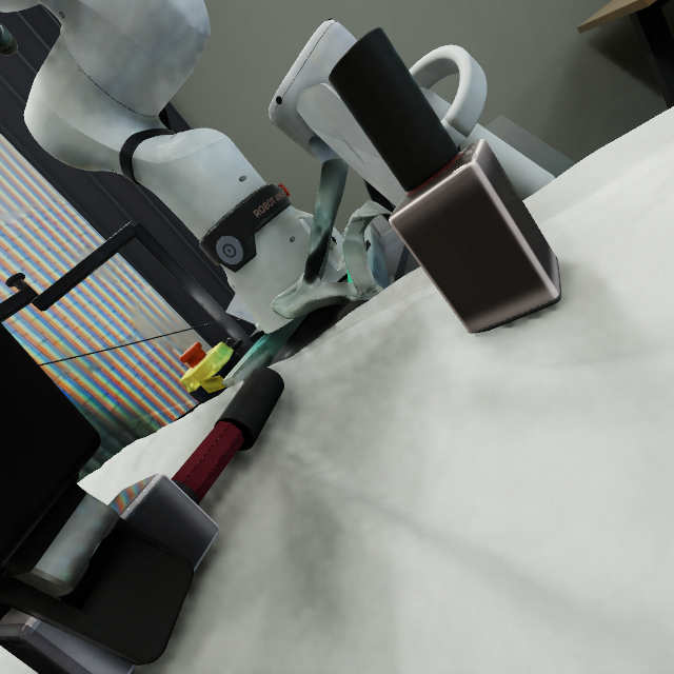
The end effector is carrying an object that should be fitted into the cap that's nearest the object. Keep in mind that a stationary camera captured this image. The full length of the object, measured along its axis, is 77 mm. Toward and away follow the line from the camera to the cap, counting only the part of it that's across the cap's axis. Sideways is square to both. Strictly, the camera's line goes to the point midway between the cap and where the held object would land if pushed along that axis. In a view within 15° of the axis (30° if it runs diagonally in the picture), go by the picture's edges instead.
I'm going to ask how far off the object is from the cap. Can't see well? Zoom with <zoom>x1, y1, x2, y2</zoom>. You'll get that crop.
<zoom>120, 380, 300, 560</zoom>
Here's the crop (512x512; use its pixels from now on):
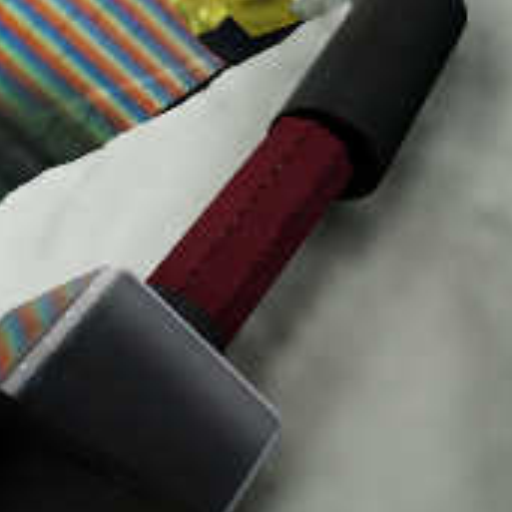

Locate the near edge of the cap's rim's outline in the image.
[343, 126]

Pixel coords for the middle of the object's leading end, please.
[310, 152]

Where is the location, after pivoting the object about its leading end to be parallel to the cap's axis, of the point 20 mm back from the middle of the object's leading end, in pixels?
[235, 270]

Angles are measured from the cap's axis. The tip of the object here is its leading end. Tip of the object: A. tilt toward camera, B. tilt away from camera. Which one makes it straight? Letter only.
B

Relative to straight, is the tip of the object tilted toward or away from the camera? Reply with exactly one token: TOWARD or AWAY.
TOWARD

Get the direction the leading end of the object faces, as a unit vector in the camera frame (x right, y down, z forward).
[0.33, -0.50, 0.80]

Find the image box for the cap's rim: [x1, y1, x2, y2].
[275, 116, 373, 194]

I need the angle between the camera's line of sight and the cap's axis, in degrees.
52°

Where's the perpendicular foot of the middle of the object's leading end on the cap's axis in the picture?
[319, 164]

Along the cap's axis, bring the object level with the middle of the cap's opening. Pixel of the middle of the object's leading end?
[316, 144]

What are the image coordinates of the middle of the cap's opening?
[323, 156]

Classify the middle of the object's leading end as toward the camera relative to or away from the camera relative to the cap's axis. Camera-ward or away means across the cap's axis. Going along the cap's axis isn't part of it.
Toward

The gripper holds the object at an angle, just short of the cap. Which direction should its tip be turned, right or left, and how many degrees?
Left, 5 degrees

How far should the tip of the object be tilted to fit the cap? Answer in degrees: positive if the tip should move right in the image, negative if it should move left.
-5°

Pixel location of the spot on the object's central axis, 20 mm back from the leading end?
[220, 268]
